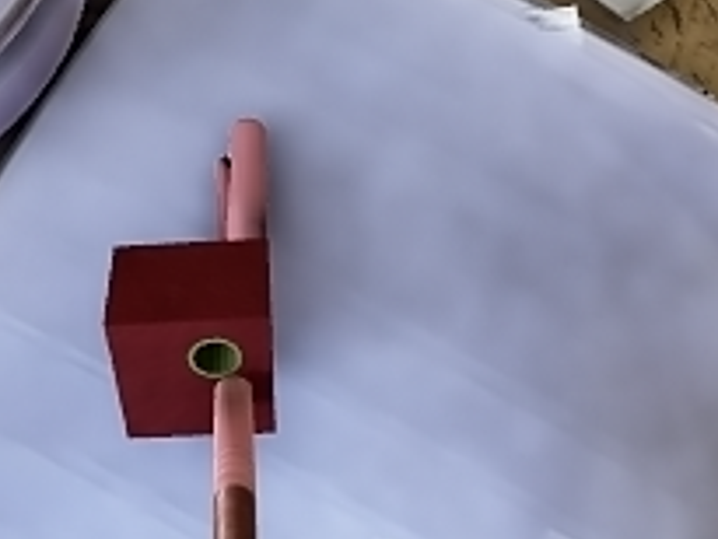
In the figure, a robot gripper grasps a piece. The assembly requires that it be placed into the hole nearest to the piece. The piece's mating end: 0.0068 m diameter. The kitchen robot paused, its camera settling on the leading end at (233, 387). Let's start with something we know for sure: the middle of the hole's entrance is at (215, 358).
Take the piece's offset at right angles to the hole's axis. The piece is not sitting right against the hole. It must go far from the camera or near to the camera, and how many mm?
Near to the camera, by 6.3 mm.
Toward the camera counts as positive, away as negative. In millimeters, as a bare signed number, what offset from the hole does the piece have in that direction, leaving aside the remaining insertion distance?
-6.3
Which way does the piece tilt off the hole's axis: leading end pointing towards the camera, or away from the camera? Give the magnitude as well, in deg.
away, 10.7°
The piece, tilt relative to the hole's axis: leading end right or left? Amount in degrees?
0.0°
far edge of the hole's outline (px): (215, 374)
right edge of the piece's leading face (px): (252, 387)
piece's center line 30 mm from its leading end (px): (234, 495)
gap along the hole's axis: 1.4 mm
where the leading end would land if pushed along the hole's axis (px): (233, 382)
